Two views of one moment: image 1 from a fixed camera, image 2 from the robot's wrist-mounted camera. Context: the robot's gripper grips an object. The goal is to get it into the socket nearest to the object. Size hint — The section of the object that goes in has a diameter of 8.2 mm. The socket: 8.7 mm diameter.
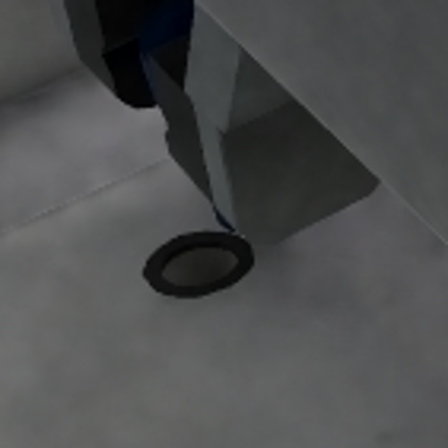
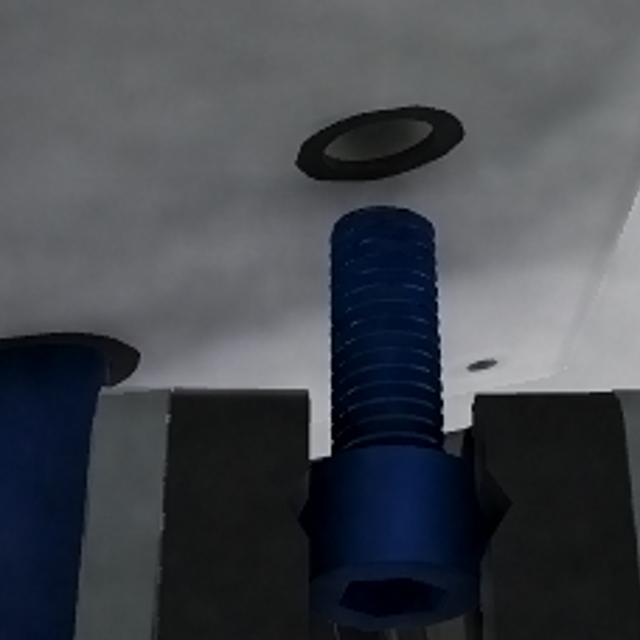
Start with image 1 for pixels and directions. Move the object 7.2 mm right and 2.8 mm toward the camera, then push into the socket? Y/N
No. That move goes the wrong way. Swing the object's rear end 4° right and 13° away from the camera, pivoting on its leading end. Shift the object 7.2 mm left and 2.8 mm toward the camera. Then push it straight in.
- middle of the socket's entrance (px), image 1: (198, 263)
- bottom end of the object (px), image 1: (253, 210)
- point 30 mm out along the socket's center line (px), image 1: (146, 30)
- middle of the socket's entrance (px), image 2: (380, 146)
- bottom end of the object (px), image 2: (382, 230)
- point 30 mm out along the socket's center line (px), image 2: (470, 559)
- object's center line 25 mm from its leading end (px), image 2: (391, 554)
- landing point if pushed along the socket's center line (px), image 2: (373, 187)
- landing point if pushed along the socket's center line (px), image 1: (258, 236)
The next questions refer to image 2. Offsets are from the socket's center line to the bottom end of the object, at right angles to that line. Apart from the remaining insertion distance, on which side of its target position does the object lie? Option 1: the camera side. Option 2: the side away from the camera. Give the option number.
2
